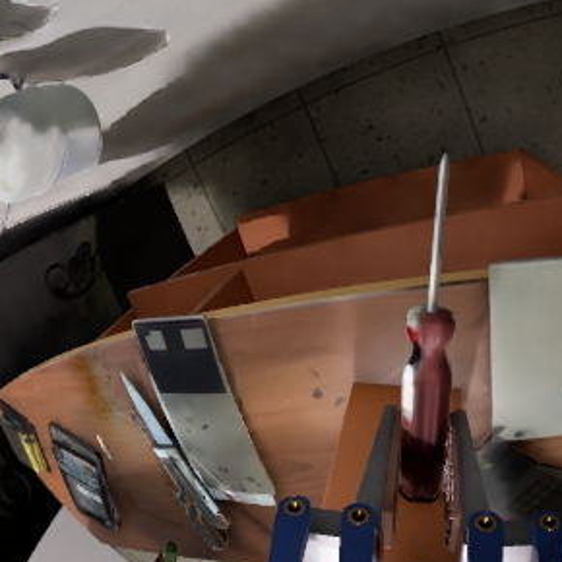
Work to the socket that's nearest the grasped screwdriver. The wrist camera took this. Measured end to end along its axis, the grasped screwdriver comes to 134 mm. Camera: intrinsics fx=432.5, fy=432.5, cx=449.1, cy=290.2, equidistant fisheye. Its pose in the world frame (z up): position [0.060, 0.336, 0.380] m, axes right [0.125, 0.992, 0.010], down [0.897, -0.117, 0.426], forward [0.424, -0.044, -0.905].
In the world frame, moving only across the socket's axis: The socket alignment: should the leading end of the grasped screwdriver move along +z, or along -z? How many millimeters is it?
4.1 mm -z
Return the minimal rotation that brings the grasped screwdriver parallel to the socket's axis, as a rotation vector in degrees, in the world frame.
[1, 5, 1]
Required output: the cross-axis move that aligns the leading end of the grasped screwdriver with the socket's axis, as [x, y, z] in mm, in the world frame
[0.1, 0.4, -4.1]
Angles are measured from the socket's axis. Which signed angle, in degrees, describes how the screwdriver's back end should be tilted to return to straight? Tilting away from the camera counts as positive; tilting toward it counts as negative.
-5°
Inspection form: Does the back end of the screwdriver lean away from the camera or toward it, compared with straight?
The back end leans 5° away from the camera.
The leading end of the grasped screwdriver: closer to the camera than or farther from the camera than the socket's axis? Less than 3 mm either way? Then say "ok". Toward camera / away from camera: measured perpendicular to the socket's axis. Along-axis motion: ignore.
Closer
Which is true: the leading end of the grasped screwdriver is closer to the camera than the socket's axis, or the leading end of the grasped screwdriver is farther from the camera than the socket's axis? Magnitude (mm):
4.1 mm closer
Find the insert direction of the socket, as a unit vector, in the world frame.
[0.98, -0.20, 0.00]
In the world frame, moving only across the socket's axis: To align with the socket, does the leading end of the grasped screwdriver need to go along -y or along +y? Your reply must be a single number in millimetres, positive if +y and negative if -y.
0.4
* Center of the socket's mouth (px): (421,483)
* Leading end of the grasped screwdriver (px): (421,484)
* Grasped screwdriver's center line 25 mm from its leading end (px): (423,442)
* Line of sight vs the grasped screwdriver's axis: 44°
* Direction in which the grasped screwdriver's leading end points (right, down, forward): [-0.08, 0.93, 0.35]
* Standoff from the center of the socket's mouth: 4.6 mm
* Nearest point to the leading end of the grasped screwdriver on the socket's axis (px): (422,477)
